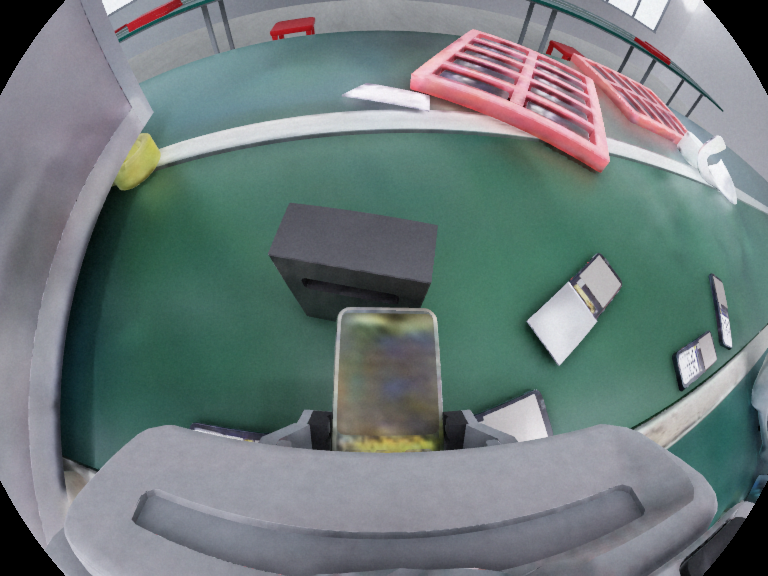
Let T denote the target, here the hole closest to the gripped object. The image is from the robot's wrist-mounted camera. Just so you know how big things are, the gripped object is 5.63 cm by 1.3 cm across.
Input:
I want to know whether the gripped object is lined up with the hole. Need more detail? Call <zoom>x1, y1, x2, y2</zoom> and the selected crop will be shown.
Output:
<zoom>200, 190, 470, 460</zoom>
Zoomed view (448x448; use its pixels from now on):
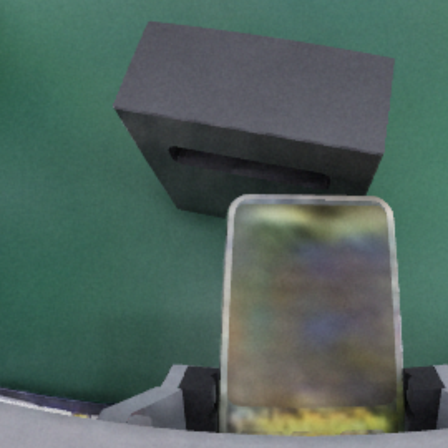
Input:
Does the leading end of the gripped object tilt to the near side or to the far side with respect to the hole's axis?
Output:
Far side
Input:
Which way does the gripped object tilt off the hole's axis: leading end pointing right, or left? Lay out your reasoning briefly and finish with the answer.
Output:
Leading end at (310,199)
50 mm back along its center line: (311,344)
If it were straight, that would be at (282,342)
The difference has a component of 26.9 px right
At about 3.15 px/mm, that's 26.9 / 3.15 = 8.5 mm
Its tail end leans asin(8.5 / 50) = 10° that way, so its leading end points left
=> Left
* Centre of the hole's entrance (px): (248,168)
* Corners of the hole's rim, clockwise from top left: (165,144), (331,175), (328,191), (174,162)
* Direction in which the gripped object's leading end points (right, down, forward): [0.00, -0.88, 0.47]
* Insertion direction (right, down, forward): [0.18, -0.90, 0.40]
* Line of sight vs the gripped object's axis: 66 degrees
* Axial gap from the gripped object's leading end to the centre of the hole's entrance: 7.4 mm
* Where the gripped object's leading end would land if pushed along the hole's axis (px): (313,179)
